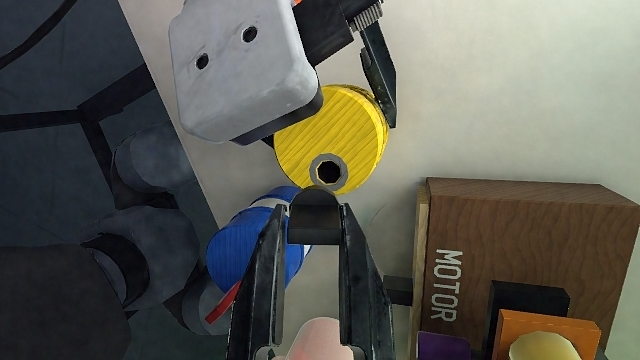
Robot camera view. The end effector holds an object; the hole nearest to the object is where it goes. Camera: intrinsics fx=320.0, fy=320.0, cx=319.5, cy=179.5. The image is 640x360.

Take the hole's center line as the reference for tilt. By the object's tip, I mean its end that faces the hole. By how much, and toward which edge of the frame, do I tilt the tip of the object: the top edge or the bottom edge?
3° toward the bottom edge
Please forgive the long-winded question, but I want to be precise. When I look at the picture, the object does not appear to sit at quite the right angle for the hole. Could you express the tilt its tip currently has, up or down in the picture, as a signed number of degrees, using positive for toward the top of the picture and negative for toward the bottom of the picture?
+3°
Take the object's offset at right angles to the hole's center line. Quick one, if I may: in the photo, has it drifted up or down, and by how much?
Down, 4 mm
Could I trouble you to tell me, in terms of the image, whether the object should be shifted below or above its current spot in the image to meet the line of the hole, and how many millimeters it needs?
Above, 4 mm
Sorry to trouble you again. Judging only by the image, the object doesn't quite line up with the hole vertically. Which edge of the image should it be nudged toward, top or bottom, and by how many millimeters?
Top, 4 mm
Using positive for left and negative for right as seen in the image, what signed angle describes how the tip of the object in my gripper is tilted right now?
14°
